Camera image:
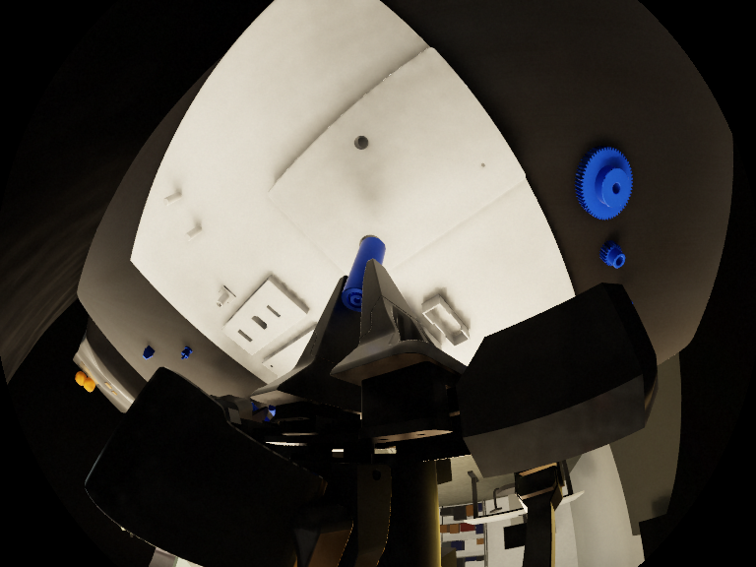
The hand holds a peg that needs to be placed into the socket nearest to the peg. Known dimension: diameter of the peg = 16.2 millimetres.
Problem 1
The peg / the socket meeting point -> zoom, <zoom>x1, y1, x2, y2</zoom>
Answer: <zoom>300, 190, 430, 320</zoom>
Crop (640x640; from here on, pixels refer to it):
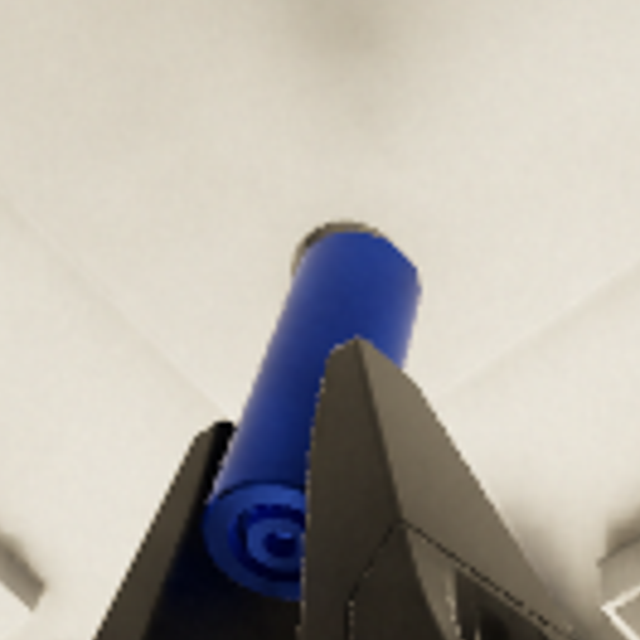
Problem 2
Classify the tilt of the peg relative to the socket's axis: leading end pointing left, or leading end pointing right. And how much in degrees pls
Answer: right, 1°
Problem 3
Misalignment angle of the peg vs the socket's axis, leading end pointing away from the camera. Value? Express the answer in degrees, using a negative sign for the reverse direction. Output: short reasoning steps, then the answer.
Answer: Leading end at [358, 285]
30 mm back along its center line: [314, 429]
If it were straight, that would be at [327, 406]
The difference has a component of 25.7 px away from the camera
At about 7.78 px/mm, that's 25.7 / 7.78 = 3.3 mm
Its back end leans asin(3.3 / 30) = 6° that way, so its leading end points towards the camera
Answer: -6
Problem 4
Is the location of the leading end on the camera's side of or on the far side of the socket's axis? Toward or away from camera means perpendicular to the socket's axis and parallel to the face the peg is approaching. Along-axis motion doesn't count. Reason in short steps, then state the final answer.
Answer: Leading end at [358, 285], socket at [347, 273]
Gap along the axis ≈ 22.8 mm
Pushed straight in, it lands at [376, 215]
Its miss has a component of 63.5 px towards the camera
Scale that way ≈ 6.26 px/mm
Offset = 63.5 / 6.26 = 10.1 mm
Answer: camera's side
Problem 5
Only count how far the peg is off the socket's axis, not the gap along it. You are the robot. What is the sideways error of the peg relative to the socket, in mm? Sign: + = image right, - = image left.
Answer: +1.9 mm
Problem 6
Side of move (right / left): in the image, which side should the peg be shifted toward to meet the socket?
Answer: Left
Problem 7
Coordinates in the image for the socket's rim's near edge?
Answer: [361, 222]
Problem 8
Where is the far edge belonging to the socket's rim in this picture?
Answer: [334, 323]
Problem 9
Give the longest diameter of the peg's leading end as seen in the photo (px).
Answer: 127 px
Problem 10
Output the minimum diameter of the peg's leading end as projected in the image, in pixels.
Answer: 106 px
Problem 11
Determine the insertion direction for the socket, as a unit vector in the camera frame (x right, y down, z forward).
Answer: [0.10, -0.55, 0.83]
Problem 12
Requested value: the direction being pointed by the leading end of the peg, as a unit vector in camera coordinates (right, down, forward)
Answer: [0.14, -0.63, 0.76]
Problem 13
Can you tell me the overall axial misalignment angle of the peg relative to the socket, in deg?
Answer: 6°
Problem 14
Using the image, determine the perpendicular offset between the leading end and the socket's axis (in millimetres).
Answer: 10.3 mm
